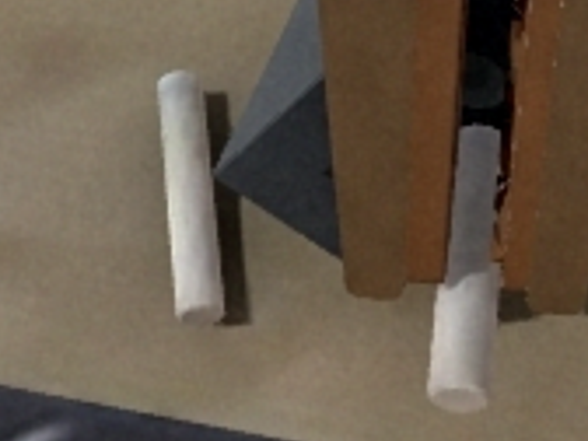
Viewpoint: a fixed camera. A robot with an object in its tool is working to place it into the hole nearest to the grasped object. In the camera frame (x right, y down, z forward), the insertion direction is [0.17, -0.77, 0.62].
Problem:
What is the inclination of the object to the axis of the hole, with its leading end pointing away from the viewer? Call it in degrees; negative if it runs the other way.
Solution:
-7
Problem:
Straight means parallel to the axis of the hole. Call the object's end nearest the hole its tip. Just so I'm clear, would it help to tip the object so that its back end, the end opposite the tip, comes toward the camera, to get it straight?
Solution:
Yes
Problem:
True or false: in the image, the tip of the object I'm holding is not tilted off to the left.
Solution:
False
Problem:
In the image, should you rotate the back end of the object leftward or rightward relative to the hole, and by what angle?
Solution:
Leftward, 11°
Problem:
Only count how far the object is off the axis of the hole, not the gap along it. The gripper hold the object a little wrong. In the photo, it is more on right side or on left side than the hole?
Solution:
Right side
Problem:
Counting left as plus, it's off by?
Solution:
-2.1 mm
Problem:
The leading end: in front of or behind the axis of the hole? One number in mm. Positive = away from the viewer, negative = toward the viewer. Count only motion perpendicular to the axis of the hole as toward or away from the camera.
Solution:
3.0
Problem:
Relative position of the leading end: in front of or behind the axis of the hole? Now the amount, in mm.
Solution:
Behind, 3.0 mm
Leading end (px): (479, 139)
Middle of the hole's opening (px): (471, 80)
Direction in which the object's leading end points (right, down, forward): [0.02, -0.88, 0.48]
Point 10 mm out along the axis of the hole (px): (441, 167)
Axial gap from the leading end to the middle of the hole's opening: 3.1 mm
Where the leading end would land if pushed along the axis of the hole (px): (488, 114)
